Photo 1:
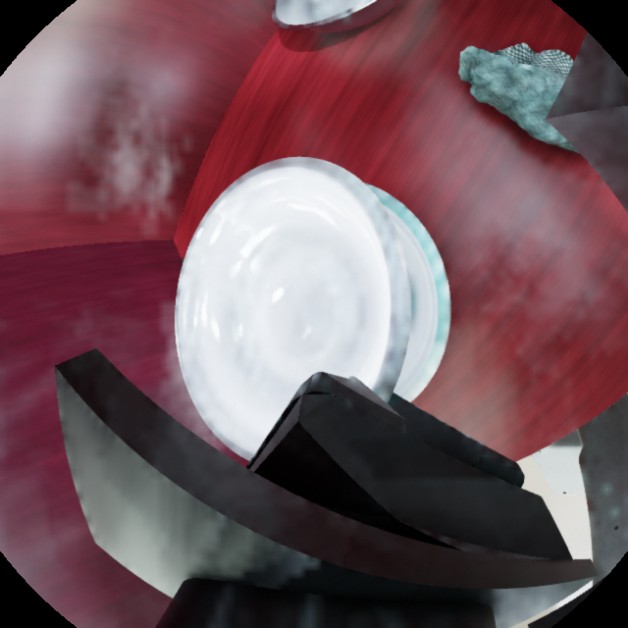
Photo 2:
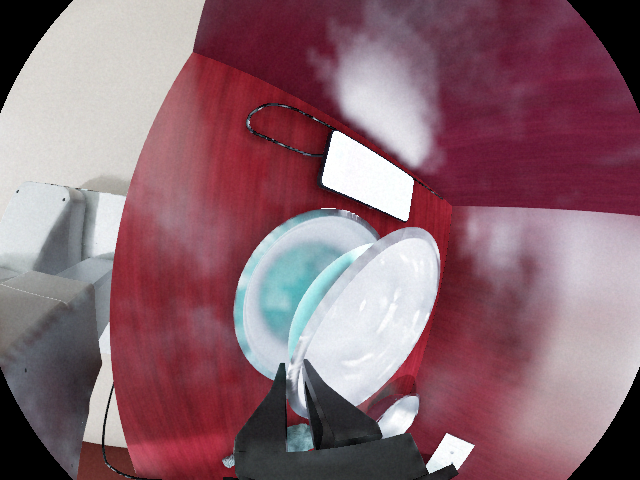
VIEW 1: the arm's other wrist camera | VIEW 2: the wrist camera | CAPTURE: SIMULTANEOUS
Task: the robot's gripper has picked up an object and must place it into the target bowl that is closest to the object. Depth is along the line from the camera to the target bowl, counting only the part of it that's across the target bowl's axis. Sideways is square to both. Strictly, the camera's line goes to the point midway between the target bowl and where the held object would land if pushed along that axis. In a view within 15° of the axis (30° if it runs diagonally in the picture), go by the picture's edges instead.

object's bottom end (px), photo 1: (298,313)
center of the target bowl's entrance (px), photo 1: (318,307)
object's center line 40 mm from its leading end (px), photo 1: (254,310)
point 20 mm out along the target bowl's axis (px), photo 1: (301,311)
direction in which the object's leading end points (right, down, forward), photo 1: [0.58, 0.05, 0.82]
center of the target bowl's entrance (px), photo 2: (330,305)
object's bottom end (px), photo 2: (344,310)
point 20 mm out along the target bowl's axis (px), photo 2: (343,312)
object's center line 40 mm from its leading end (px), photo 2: (377,332)
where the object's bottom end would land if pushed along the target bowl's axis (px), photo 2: (330,304)
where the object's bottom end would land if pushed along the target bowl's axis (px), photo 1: (317,308)

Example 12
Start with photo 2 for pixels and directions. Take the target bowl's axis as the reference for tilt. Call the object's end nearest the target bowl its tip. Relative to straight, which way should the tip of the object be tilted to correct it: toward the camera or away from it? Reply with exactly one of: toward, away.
away

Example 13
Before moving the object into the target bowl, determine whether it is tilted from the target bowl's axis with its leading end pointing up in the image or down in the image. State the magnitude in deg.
up, 6 degrees

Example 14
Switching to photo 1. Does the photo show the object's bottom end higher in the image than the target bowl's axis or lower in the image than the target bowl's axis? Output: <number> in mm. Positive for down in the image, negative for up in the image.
0.7

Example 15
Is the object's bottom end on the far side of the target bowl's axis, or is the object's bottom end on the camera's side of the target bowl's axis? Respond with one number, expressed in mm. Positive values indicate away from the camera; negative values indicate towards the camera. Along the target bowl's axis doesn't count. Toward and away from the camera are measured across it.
1.8

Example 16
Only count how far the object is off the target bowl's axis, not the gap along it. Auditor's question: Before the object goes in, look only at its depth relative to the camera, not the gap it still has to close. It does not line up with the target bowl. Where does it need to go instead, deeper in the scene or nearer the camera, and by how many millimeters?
Nearer the camera, 1.8 mm

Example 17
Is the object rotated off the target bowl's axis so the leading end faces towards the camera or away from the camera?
away

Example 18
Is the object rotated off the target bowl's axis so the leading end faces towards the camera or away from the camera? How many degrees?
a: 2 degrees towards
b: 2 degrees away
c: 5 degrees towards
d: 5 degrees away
d
